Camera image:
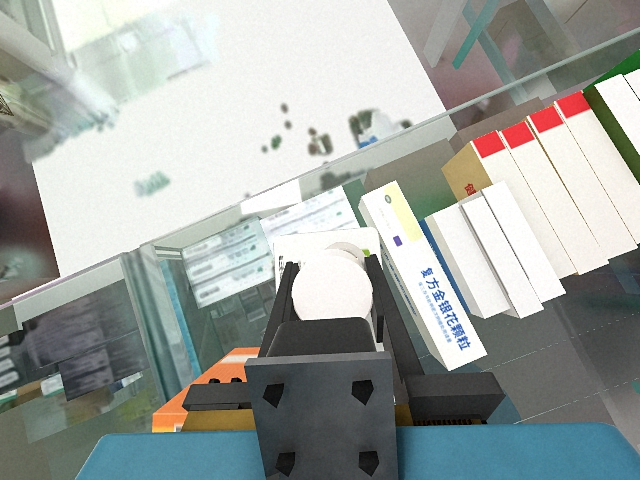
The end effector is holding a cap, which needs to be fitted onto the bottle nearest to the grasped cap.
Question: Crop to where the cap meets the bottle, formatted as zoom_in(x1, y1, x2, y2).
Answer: zoom_in(280, 220, 390, 330)
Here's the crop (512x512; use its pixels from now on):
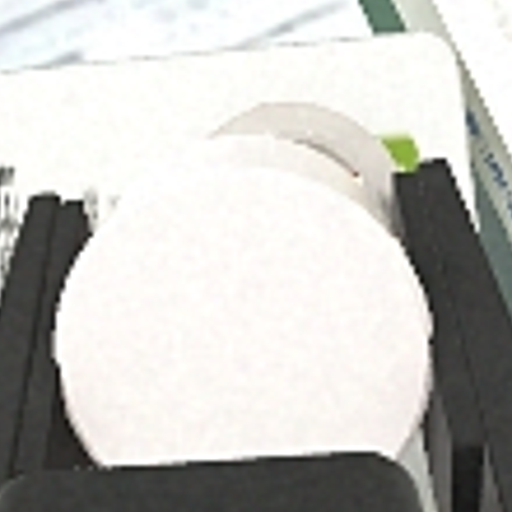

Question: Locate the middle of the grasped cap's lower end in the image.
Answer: [246, 288]

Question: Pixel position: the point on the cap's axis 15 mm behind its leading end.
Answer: [244, 323]

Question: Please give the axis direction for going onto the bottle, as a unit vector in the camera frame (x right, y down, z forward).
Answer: [0.08, 0.11, 0.99]

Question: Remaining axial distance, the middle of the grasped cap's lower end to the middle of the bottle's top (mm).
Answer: Hard to tell from nearly end-on: about 11 to 28 mm. A side view would help.

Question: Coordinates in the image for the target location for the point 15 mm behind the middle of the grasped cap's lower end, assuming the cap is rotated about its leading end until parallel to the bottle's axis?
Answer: [243, 297]

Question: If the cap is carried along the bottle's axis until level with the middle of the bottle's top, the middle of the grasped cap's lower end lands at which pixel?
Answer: [250, 277]

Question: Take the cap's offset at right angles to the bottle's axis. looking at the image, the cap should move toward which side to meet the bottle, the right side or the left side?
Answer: the right side

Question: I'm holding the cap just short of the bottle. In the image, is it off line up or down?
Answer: down

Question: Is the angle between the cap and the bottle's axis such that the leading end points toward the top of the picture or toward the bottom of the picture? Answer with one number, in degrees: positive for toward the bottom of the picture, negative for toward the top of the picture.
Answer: -11

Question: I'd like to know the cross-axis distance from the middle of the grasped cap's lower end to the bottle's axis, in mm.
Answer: 10.9
